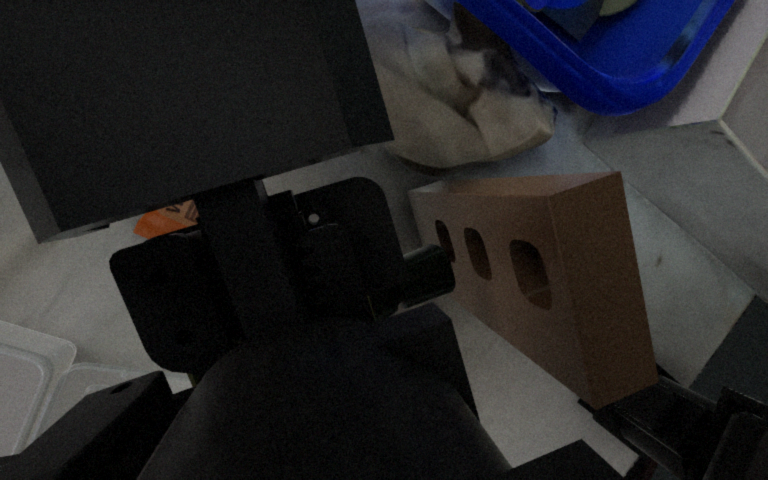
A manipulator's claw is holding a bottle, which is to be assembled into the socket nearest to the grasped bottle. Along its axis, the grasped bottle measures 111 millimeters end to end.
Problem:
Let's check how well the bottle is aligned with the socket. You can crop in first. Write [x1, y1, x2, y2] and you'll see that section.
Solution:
[320, 170, 510, 360]
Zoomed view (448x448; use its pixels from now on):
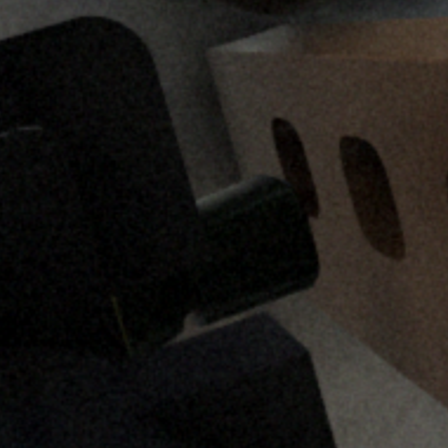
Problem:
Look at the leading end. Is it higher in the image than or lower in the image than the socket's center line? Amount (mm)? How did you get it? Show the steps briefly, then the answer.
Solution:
Leading end at [292, 227], socket at [370, 197]
Gap along the axis ≈ 17.8 mm
Pushed straight in, it lands at [374, 198]
Its miss has a component of 2.2 px down in the image
Scale that way ≈ 5.07 px/mm
Offset = 2.2 / 5.07 = 0.4 mm
Answer: 0.4 mm lower
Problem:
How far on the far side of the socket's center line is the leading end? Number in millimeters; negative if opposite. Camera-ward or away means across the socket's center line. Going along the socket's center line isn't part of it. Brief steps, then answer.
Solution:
Leading end at [292, 227], socket at [370, 197]
Gap along the axis ≈ 17.8 mm
Pushed straight in, it lands at [374, 198]
Its miss has a component of 3.1 px closer to the camera
Scale that way ≈ 1.81 px/mm
Offset = 3.1 / 1.81 = 1.7 mm
Answer: -1.7
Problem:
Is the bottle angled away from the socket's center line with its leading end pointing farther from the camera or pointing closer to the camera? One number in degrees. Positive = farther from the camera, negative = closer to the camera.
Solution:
7
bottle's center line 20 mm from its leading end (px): [199, 263]
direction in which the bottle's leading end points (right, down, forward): [0.91, -0.31, 0.26]
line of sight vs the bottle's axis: 68°
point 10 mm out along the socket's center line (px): [325, 213]
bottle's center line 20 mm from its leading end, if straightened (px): [196, 262]
